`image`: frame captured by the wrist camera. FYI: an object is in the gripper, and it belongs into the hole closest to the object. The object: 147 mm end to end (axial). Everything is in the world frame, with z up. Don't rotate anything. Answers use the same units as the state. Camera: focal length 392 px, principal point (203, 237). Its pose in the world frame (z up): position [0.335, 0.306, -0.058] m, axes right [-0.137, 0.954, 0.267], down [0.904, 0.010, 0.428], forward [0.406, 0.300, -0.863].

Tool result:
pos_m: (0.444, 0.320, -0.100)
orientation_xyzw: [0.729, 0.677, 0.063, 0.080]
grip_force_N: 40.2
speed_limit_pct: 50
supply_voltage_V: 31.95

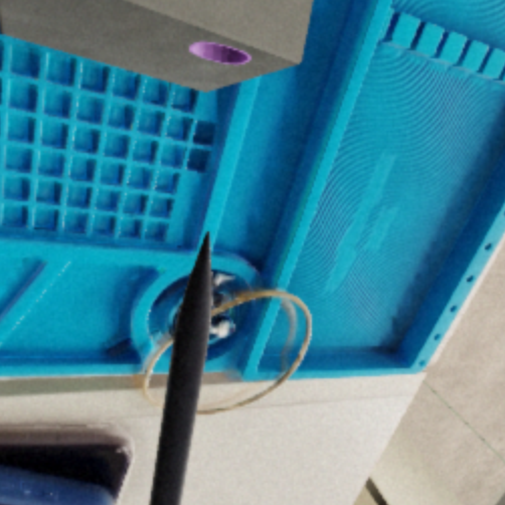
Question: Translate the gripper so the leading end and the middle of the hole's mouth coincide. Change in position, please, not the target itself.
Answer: (-0.027, 0.000, -0.007)
